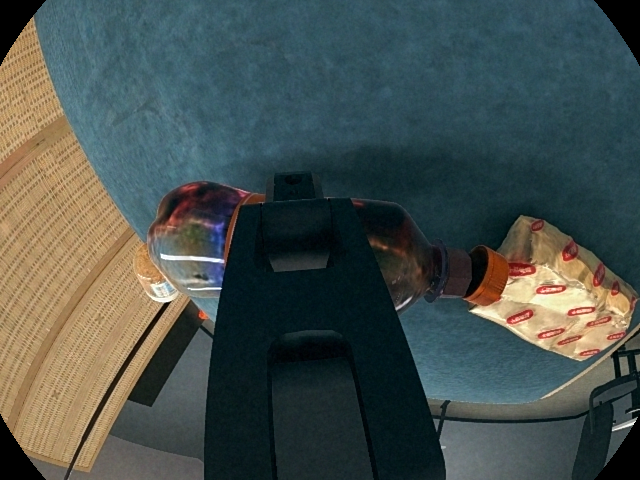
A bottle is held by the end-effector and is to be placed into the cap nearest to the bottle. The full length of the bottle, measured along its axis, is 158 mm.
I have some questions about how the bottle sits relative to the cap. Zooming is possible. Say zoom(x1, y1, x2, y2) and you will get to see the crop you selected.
zoom(340, 200, 510, 370)
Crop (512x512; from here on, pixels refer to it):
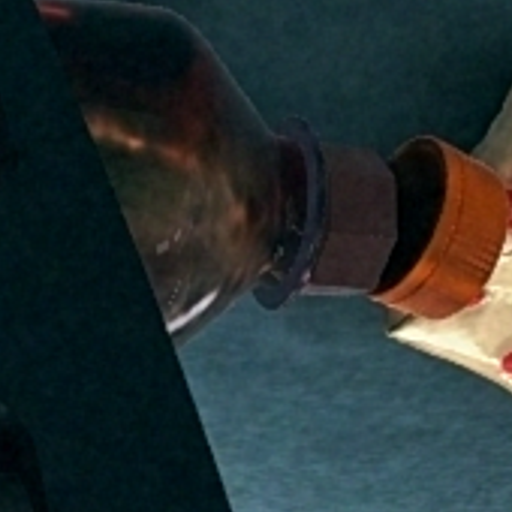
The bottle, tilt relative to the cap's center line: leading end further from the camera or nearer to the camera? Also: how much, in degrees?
2 degrees further
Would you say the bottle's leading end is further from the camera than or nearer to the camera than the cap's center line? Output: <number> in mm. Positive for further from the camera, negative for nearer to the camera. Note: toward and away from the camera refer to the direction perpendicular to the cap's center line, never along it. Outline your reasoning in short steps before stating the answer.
Leading end at (362, 224), cap at (396, 215)
Gap along the axis ≈ 8.4 mm
Pushed straight in, it lands at (399, 241)
Its miss has a component of 13.4 px nearer to the camera
Scale that way ≈ 2.63 px/mm
Offset = 13.4 / 2.63 = 5.1 mm
So: -5.1
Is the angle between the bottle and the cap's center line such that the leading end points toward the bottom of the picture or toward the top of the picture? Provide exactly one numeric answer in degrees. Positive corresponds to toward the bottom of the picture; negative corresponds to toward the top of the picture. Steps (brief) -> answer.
Leading end at (362, 224)
30 mm back along its center line: (198, 205)
If it were straight, that would be at (210, 157)
The difference has a component of 48.2 px toward the bottom of the picture
At about 6.25 px/mm, that's 48.2 / 6.25 = 7.7 mm
Its tail end leans asin(7.7 / 30) = 15° that way, so its leading end points toward the top of the picture
So: -15
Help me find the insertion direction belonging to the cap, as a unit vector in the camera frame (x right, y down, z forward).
[0.92, 0.38, -0.11]
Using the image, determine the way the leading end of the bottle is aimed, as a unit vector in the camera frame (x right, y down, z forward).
[0.99, 0.13, -0.09]
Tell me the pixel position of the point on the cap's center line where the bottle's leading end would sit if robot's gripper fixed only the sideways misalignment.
(359, 198)
